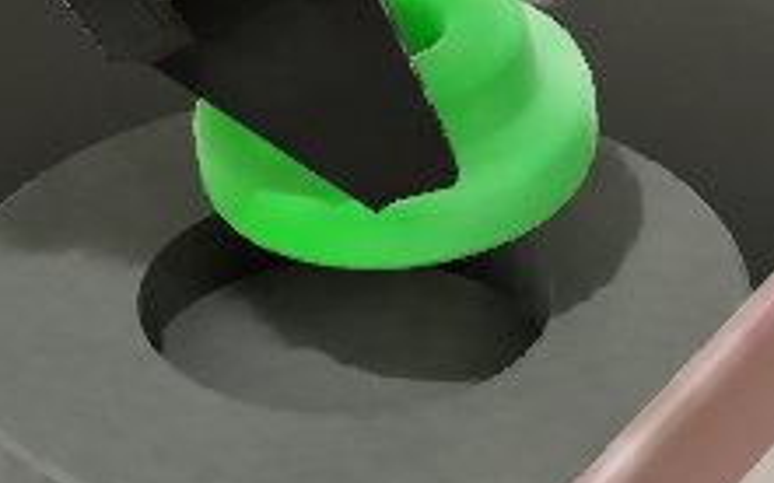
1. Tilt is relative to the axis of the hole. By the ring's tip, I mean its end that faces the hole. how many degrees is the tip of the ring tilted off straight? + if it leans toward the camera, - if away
-3°

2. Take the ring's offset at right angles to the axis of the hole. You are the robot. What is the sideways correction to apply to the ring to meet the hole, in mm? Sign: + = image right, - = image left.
-4.8 mm

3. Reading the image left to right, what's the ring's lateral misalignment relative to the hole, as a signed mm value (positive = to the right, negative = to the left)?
+4.8 mm

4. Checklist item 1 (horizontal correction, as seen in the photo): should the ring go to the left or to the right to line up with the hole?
Left

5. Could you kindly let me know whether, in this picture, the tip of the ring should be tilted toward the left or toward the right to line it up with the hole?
The tip should be tilted toward the left.

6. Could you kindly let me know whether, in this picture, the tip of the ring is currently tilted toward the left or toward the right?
The tip is tilted toward the right.
